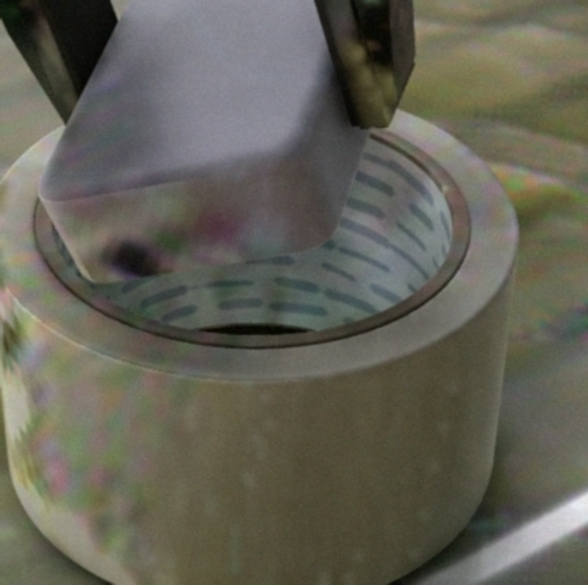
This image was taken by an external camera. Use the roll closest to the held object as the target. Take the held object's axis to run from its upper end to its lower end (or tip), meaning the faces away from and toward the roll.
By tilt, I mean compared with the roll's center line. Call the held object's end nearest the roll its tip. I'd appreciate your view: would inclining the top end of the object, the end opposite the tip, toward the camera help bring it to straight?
No
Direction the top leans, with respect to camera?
Toward the camera.
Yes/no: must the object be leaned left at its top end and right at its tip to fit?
no
